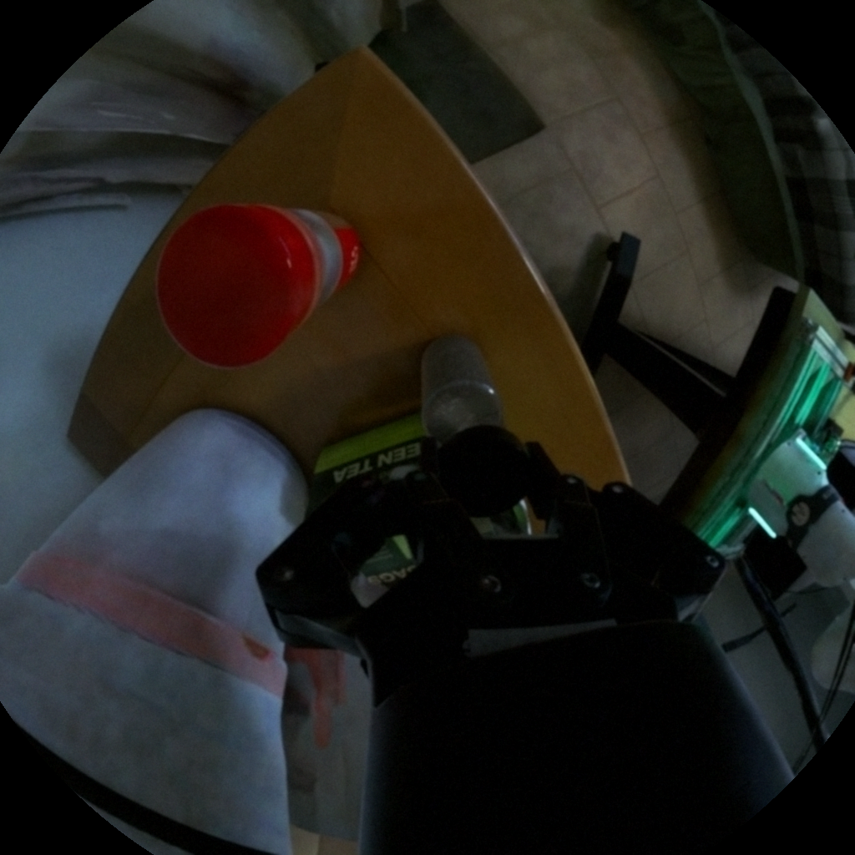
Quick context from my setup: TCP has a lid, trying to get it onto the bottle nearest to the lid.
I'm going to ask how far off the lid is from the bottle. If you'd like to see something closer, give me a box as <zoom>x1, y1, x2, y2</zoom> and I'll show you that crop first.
<zoom>400, 340, 590, 530</zoom>
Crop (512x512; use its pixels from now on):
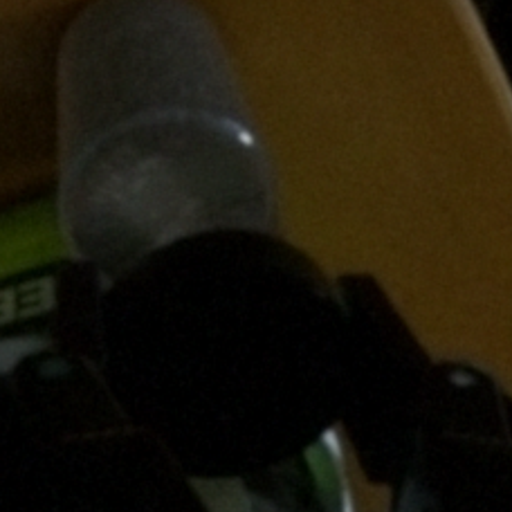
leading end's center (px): (219, 341)
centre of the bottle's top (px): (172, 217)
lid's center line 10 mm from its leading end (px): (226, 375)
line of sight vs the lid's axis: 37 degrees
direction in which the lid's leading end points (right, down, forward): [0.01, -0.49, 0.87]
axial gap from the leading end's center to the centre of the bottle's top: 24.5 mm
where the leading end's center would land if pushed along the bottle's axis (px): (201, 261)

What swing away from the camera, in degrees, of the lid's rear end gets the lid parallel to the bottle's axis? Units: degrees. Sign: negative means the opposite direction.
+4

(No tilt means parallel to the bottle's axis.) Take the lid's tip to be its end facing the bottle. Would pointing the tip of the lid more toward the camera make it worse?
No

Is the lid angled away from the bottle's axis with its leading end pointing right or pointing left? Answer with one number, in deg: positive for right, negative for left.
0

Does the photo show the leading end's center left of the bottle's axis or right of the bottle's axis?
right

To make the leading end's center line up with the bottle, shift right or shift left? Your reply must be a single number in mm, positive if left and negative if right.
+3.7

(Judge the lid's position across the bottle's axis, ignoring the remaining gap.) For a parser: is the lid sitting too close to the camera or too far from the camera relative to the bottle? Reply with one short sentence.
It is too far from the camera.
